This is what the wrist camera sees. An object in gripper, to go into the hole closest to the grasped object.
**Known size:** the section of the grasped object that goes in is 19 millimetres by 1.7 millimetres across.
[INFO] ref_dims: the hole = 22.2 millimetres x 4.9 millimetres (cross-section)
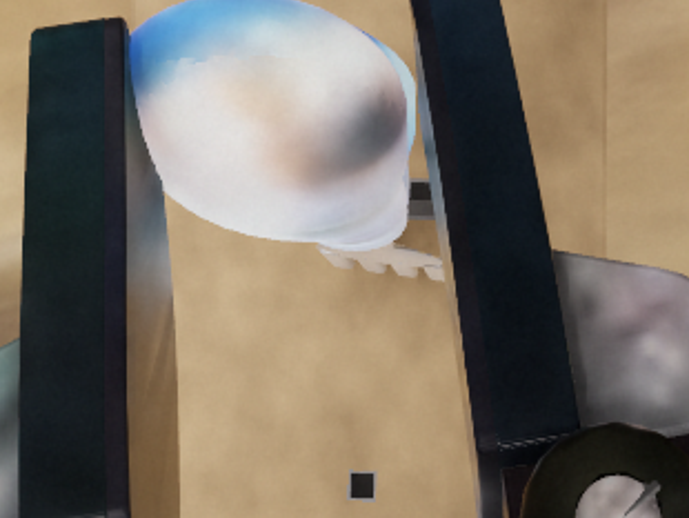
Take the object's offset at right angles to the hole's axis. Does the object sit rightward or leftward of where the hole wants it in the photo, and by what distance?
Rightward, 3.4 mm
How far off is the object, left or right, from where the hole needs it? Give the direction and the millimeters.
3.4 mm right
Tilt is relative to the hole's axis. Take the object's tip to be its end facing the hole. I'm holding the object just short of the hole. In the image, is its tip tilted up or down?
Down
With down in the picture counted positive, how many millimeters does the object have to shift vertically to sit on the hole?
-9.9 mm
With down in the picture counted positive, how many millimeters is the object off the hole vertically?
9.9 mm
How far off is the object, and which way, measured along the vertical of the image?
9.9 mm toward the bottom
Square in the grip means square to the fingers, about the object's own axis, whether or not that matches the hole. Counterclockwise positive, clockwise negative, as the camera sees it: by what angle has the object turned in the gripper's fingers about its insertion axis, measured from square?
-17°
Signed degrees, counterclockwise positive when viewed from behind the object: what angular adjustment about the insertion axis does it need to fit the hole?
+5
